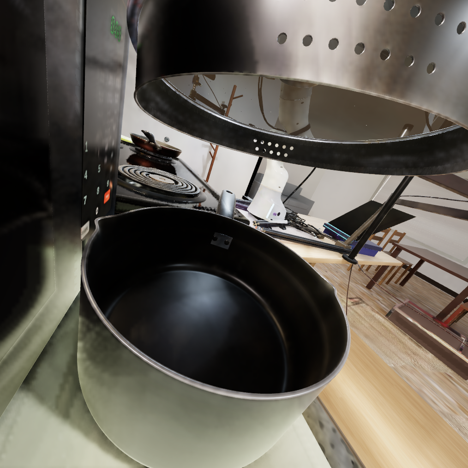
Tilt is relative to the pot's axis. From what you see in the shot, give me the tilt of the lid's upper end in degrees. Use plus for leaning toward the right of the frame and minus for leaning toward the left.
-8°
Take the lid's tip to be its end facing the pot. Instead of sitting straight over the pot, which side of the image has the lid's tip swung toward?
Right
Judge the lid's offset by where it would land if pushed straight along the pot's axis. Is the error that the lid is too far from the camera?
Yes
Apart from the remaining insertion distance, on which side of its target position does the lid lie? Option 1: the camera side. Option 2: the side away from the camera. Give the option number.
2
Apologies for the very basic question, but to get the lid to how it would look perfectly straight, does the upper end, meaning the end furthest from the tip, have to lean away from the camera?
No
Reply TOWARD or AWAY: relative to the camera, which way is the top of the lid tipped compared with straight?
AWAY
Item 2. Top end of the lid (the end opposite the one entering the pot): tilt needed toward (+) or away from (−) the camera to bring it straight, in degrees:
3°
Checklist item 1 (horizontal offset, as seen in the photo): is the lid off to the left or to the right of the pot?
Right
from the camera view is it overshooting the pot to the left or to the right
to the right
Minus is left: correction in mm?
-5 mm
